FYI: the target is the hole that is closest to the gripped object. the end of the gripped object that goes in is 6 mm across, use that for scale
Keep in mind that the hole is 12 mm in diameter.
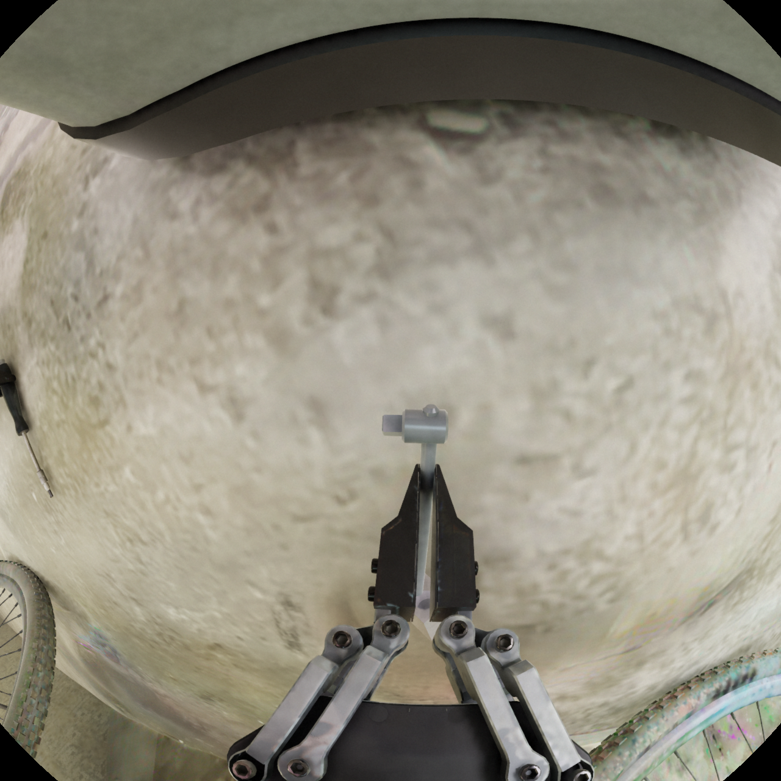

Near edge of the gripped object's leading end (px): [418, 597]
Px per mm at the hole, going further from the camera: 1.6
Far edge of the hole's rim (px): [421, 591]
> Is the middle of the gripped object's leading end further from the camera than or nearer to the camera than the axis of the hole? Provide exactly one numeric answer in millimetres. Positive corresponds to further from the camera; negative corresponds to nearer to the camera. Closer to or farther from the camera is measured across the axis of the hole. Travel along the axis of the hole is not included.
4.6
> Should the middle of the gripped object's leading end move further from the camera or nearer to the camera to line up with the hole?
Nearer
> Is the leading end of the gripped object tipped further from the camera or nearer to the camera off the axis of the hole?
Nearer
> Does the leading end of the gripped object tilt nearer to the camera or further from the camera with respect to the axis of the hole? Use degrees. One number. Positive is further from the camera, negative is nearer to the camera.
-1.8
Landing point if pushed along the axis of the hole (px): [417, 594]
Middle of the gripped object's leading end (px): [417, 592]
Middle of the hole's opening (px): [424, 599]
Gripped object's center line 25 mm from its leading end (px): [419, 565]
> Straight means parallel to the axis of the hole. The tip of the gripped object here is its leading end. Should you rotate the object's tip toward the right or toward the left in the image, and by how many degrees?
Toward the right, 14.4°
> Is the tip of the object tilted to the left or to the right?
The tip is tilted to the left.
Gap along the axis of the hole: 2.3 mm
